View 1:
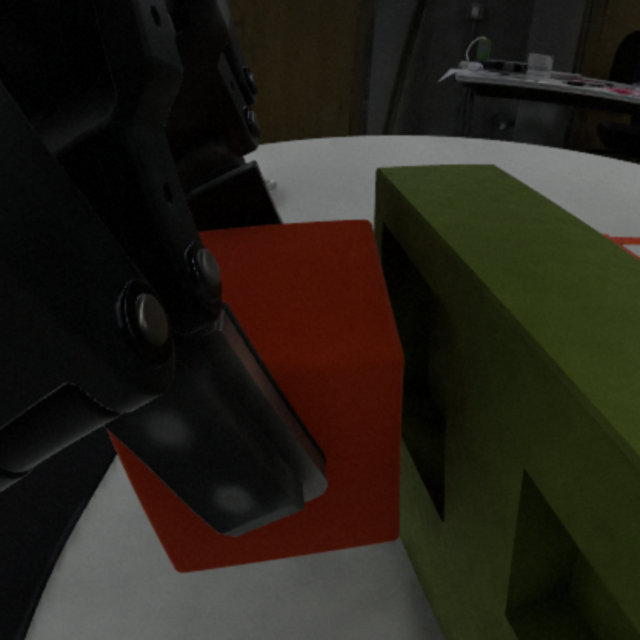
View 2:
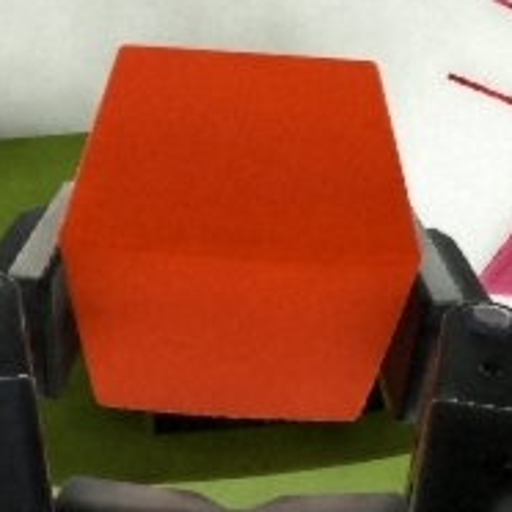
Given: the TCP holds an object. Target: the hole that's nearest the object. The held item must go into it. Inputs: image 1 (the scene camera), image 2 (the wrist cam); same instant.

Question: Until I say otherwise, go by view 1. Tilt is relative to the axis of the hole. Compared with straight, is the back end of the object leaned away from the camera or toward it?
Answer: Away from the camera
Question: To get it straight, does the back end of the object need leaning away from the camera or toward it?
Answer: Toward the camera
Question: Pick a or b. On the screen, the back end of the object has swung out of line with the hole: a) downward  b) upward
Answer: b
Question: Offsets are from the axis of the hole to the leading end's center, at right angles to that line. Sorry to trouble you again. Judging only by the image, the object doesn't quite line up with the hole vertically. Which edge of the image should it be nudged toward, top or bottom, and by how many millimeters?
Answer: Top, 1 mm
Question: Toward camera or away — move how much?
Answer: 6 mm away from the camera.
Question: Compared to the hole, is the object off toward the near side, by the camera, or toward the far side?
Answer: Toward the near side, 6 mm.
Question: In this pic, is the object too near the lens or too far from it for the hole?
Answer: Too near
